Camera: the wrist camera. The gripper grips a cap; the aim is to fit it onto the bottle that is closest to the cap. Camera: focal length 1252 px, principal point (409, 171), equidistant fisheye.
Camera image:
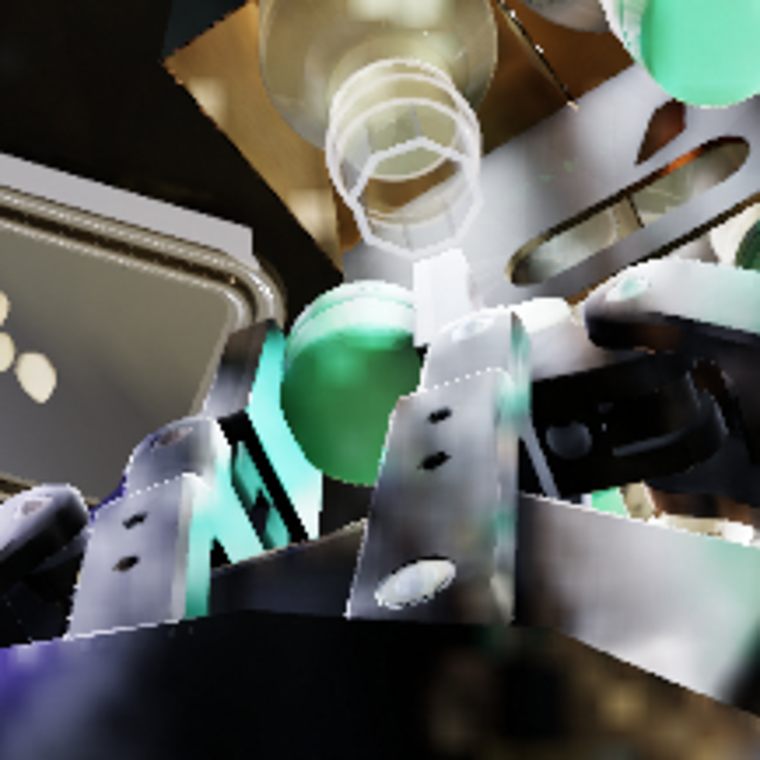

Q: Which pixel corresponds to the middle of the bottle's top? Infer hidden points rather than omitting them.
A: (416, 200)

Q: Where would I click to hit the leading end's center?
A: (369, 358)

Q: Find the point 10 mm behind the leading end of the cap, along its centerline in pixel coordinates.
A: (369, 386)

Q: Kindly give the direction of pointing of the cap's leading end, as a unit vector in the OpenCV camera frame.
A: [-0.03, -0.27, 0.96]

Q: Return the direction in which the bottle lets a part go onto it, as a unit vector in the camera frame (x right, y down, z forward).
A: [-0.11, -0.43, 0.89]

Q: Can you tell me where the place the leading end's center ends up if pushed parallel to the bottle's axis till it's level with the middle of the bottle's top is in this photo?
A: (363, 315)

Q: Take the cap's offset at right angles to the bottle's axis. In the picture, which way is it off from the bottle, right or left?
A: left

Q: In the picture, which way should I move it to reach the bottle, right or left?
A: right

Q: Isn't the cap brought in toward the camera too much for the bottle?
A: No

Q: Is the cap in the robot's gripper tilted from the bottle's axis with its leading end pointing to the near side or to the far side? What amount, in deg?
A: Far side, 11°

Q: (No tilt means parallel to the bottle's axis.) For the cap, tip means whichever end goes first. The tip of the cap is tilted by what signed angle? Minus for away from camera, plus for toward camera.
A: -11°

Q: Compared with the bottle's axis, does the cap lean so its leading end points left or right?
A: Right
